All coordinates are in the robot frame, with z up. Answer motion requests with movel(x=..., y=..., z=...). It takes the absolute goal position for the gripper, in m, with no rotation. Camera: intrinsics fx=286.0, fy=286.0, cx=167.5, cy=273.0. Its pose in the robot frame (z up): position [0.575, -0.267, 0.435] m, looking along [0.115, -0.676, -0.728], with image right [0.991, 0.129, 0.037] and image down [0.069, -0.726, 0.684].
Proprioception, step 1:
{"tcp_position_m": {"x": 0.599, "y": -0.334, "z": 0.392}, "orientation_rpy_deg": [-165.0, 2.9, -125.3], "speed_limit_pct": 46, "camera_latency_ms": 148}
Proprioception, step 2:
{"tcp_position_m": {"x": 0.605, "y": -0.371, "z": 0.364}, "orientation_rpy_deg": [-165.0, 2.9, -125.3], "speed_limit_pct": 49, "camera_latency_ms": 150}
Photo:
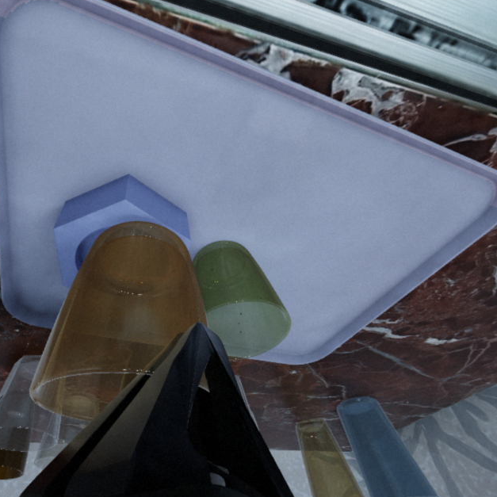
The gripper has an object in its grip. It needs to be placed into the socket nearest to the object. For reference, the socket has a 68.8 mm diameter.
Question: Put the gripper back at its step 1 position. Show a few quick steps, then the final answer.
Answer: Now at {"x": 0.605, "y": -0.371, "z": 0.364}
Move by {"x": -0.006, "y": 0.037, "z": 0.028}
x: 0.605 - 0.006 = 0.599
y: -0.371 + 0.037 = -0.334
z: 0.364 + 0.028 = 0.392
So: movel(x=0.599, y=-0.334, z=0.392)
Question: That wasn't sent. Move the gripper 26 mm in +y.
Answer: movel(x=0.605, y=-0.345, z=0.364)
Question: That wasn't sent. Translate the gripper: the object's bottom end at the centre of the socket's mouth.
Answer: movel(x=0.592, y=-0.394, z=0.349)
